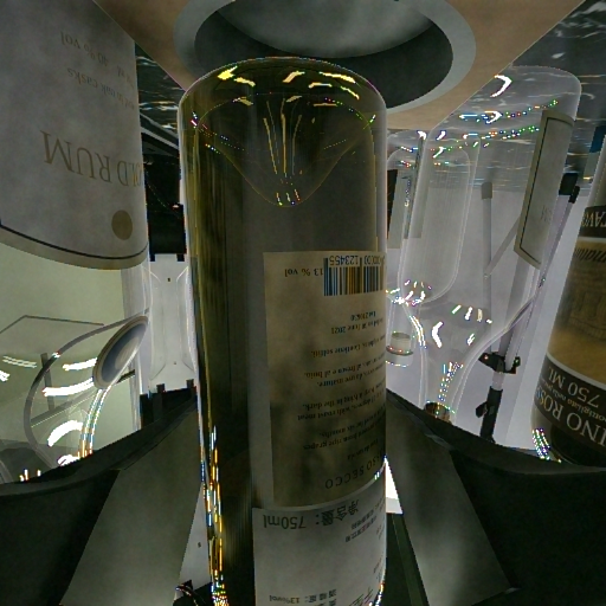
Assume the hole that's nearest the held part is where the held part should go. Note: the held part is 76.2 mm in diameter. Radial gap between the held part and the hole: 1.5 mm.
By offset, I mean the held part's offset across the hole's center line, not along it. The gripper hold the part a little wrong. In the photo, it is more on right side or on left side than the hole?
Left side

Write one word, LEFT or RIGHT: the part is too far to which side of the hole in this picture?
LEFT

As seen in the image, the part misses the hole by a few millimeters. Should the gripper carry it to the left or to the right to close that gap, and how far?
To the right, 13 mm

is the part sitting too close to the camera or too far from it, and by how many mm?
too far from the camera, 15 mm

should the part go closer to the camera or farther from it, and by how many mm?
closer to the camera, 15 mm

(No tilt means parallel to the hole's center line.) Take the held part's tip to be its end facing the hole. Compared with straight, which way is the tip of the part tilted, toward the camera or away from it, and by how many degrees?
Away from the camera, 8°

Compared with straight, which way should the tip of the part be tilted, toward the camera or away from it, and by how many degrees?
Toward the camera, 8°

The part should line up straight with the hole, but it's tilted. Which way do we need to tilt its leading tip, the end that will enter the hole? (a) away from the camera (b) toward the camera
b

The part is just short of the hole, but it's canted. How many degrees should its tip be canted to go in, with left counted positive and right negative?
-5°
